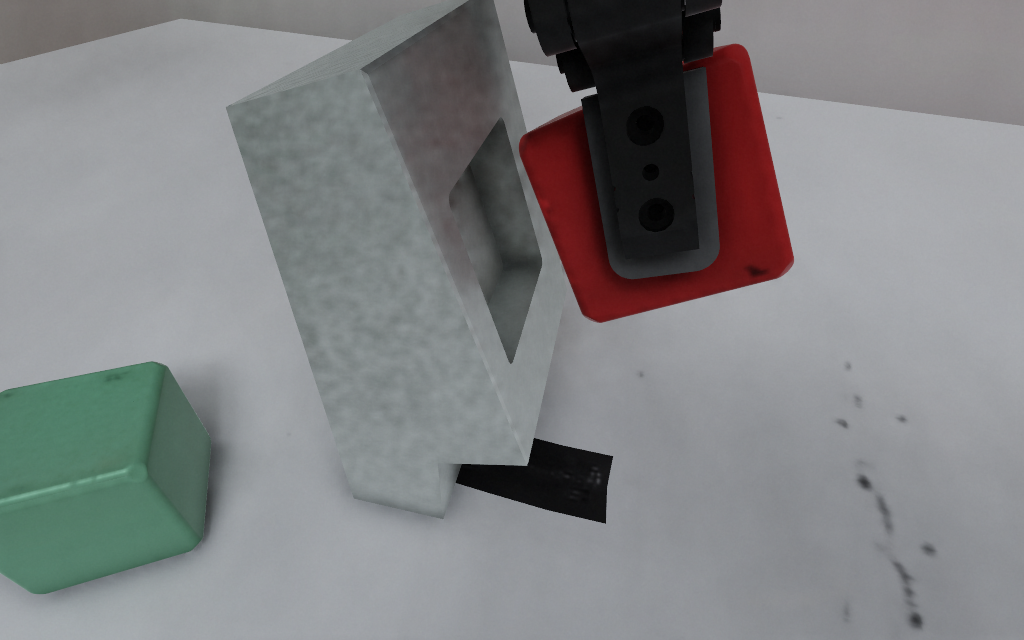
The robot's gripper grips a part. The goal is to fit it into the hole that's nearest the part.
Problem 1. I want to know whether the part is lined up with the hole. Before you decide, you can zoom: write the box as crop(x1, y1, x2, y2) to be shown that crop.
crop(280, 0, 820, 540)
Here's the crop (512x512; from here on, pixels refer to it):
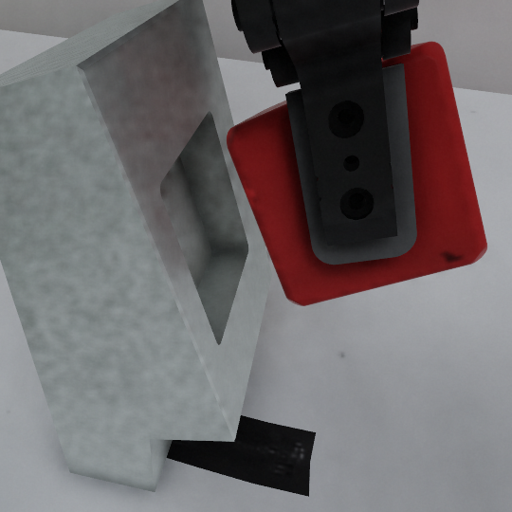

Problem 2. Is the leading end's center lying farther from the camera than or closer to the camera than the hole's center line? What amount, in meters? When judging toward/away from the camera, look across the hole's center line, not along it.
Closer, 0.0003 m

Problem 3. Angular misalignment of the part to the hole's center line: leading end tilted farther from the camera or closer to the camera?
Farther

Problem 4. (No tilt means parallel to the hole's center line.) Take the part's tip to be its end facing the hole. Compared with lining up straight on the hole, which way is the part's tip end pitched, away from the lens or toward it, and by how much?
Away from the lens, 2°
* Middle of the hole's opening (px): (214, 225)

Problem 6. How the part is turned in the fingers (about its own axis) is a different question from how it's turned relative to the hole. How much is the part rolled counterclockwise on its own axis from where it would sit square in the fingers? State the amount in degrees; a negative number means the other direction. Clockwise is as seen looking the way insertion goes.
0
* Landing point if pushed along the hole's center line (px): (212, 211)
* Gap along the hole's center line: 0.0185 m

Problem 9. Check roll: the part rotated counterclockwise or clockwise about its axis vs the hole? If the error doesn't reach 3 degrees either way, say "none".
Clockwise

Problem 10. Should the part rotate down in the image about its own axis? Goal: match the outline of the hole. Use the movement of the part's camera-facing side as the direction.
Yes
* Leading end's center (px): (273, 203)
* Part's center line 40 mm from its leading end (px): (419, 151)
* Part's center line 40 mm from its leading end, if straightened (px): (424, 181)
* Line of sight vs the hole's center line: 71 degrees
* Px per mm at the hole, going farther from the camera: 1.1
